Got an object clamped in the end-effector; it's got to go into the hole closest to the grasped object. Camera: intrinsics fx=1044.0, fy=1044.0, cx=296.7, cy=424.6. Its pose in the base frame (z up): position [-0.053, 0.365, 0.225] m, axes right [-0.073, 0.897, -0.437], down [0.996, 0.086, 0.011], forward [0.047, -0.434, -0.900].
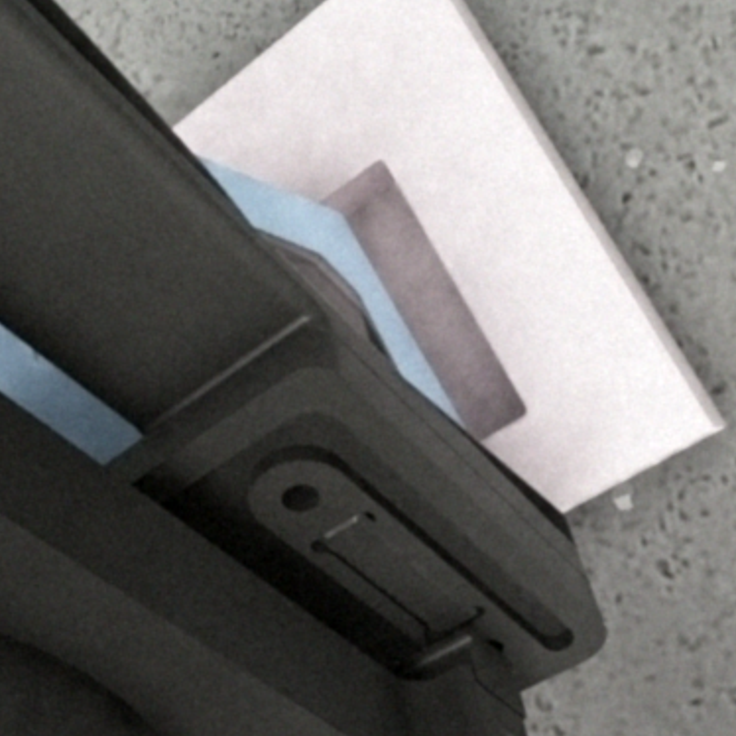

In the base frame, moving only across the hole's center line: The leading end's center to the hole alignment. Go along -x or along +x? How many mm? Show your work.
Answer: Move toward the bottom of the picture ≈ -10.3 mm, along [1.00, 0.02, 0.00]
Move to the far side ≈ -5.9 mm, along [0.02, -1.00, 0.00]
x: -10.3 × 1.0 + -5.9 × 0.02 = -10.4 mm
Answer: -x, 10.4 mm
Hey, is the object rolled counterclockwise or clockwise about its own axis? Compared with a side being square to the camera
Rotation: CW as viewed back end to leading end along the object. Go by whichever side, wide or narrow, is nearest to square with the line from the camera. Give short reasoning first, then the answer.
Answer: Across its leading end, its midline runs from (233, 289) to (366, 534)
Square to the camera, that would run from (296, 265) to (300, 551)
So it's rolled about 30° counterclockwise
Answer: counterclockwise
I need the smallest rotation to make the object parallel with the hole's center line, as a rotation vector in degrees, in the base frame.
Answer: [0, -1, 0]
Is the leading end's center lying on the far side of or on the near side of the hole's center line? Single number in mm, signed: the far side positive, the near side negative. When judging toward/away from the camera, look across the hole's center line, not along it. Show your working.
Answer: Leading end at (298, 408), hole at (335, 358)
Gap along the axis ≈ 3.1 mm
Pushed straight in, it lands at (305, 408)
Its miss has a component of 27.1 px to the far side
Scale that way ≈ 4.56 px/mm
Offset = 27.1 / 4.56 = 5.9 mm
Answer: 5.9
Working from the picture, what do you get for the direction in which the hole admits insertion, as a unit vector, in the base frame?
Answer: [0.00, 0.00, -1.00]
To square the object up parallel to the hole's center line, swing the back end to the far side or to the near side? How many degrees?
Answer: 0°
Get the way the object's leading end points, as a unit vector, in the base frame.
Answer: [-0.01, 0.00, -1.00]
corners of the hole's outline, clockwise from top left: (169, 312), (382, 156), (529, 412), (290, 552)
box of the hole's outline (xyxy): [169, 156, 529, 552]
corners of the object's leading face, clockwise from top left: (137, 361), (340, 209), (487, 463), (258, 598)
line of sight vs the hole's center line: 24°
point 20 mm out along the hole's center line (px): (290, 353)
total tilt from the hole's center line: 1°
